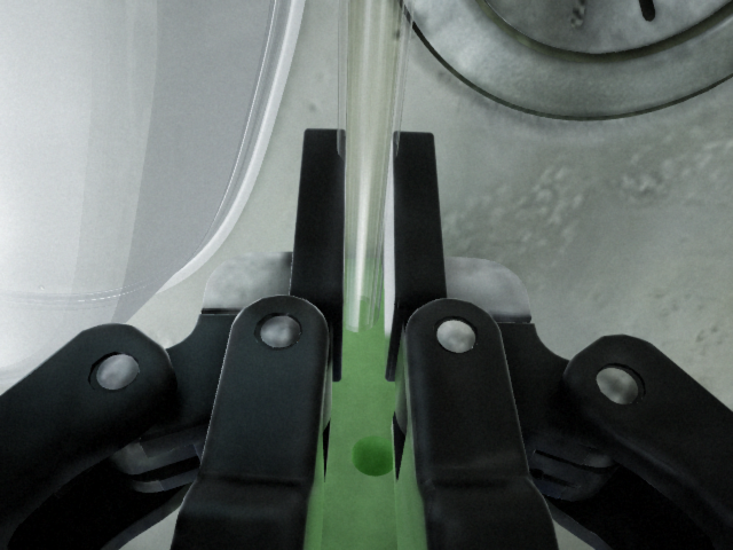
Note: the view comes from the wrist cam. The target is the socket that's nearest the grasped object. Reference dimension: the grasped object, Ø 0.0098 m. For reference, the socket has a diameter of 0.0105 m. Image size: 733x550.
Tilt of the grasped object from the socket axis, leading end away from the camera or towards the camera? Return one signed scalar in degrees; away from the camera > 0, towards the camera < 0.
15
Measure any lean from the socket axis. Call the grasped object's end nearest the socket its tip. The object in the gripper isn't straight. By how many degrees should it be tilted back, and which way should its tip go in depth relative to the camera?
15°, tip toward the camera
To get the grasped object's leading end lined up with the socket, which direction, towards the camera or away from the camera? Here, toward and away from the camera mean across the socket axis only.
towards
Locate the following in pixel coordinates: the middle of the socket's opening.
(374, 455)
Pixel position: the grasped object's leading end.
(357, 313)
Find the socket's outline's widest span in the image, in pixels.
47 px
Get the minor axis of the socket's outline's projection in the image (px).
40 px
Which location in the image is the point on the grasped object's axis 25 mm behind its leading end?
(361, 247)
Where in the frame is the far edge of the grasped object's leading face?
(358, 295)
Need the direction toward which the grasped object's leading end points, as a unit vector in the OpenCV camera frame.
[-0.04, 0.56, 0.83]
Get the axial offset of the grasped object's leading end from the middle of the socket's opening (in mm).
22 mm
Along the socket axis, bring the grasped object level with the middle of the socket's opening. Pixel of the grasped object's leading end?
(355, 378)
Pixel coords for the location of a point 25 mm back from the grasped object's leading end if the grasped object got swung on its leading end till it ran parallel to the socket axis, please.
(360, 224)
